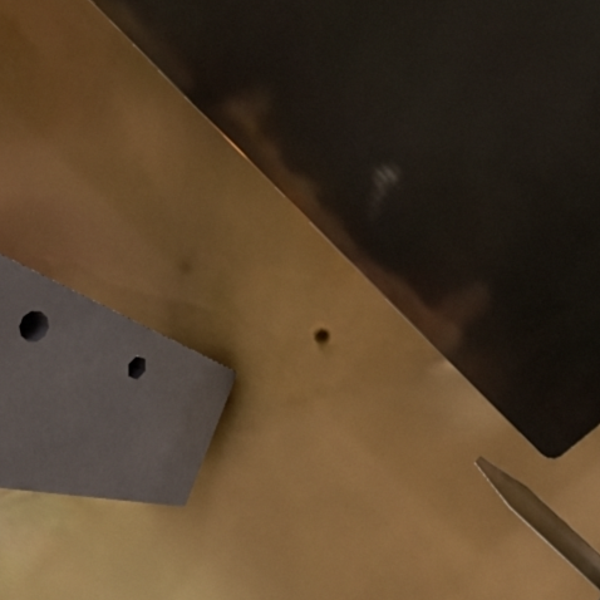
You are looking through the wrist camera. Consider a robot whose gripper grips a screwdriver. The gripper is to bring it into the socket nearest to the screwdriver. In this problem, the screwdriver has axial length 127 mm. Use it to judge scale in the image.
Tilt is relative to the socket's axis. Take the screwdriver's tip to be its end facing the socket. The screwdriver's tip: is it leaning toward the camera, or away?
toward
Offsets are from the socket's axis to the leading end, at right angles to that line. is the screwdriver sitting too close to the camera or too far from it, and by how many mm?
too far from the camera, 7 mm
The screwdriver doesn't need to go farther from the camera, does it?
No, it doesn't.
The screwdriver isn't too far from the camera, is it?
Yes, it is.
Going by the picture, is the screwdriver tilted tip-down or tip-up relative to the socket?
tip-up
